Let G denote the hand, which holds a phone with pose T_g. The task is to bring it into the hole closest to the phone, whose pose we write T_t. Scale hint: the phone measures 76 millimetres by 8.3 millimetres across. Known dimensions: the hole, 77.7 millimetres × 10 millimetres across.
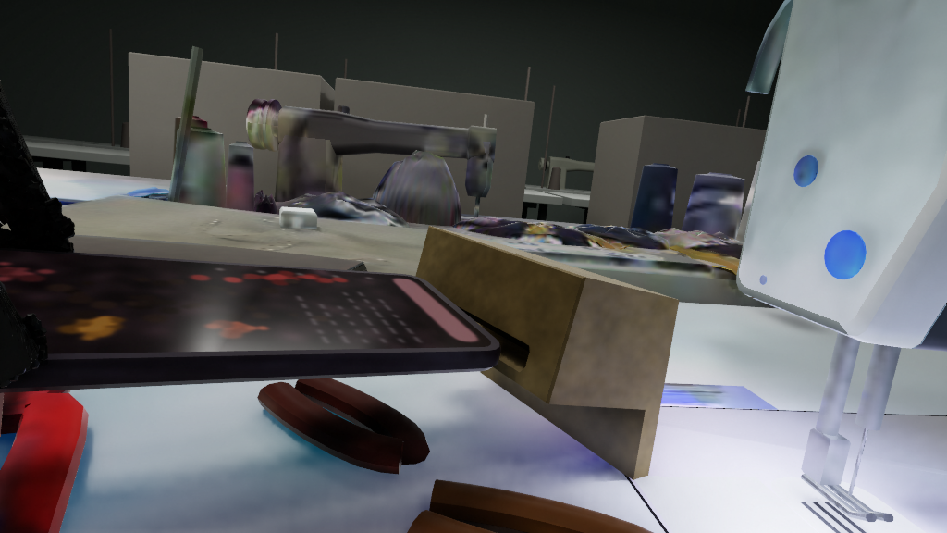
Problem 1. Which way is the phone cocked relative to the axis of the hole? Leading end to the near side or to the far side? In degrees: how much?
1 degree to the near side

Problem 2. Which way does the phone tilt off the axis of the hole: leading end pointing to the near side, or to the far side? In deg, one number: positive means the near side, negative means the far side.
+1

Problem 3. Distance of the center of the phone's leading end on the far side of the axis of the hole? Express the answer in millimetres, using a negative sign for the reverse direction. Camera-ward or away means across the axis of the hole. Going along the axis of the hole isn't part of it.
+1.7

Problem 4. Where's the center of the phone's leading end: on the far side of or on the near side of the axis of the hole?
far side

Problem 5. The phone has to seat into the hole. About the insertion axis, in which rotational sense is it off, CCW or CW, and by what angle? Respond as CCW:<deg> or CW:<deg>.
CW:7

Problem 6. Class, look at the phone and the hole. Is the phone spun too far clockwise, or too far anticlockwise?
clockwise

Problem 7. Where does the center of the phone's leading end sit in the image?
(458, 316)

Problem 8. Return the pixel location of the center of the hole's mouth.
(468, 326)

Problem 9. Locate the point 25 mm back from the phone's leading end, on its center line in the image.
(401, 315)

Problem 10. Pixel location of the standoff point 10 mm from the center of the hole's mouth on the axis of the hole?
(447, 323)

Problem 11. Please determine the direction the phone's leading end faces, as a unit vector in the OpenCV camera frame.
[0.84, 0.07, 0.54]

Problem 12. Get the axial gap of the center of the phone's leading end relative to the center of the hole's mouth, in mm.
4.4

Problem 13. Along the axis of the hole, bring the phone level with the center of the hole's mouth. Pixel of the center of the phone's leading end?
(467, 317)

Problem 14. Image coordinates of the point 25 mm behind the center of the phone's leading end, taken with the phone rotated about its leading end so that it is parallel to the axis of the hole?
(402, 307)
